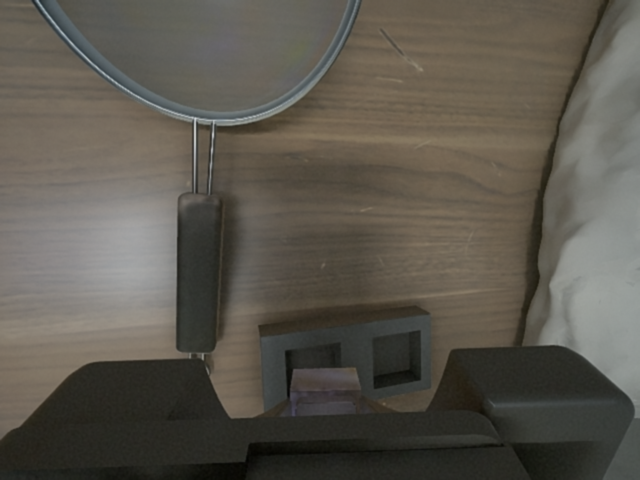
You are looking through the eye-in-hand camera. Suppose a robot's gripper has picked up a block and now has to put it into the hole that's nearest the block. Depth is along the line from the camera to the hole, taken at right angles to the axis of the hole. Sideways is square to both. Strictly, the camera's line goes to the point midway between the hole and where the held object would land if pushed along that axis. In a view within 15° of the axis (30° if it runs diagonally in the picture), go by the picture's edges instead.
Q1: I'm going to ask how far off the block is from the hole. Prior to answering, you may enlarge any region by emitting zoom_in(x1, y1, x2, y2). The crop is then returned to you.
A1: zoom_in(250, 310, 410, 470)
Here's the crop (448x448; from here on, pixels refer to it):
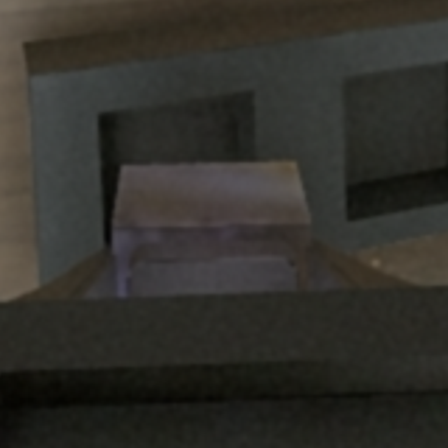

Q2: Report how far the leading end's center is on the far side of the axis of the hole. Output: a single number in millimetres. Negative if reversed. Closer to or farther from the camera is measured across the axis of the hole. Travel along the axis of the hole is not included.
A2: 0.3

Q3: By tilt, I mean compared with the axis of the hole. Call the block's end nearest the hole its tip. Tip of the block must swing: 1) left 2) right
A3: 1

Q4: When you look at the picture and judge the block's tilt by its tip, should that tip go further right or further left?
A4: The tip should go further left.

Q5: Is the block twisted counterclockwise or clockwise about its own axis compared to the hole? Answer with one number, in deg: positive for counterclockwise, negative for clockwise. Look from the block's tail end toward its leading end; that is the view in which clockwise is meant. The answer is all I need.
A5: -1

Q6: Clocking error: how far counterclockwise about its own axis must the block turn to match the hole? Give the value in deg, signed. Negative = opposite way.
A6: 1
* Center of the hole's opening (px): (180, 178)
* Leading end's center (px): (210, 245)
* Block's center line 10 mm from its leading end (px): (211, 281)
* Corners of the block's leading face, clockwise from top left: (121, 164), (296, 160), (297, 324), (125, 328)
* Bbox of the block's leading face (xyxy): [121, 160, 297, 328]
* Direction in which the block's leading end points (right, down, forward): [-0.01, -0.10, 1.00]
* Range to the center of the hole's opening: 19.5 cm
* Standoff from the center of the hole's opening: 23.9 mm
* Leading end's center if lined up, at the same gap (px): (210, 243)
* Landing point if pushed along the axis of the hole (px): (180, 179)
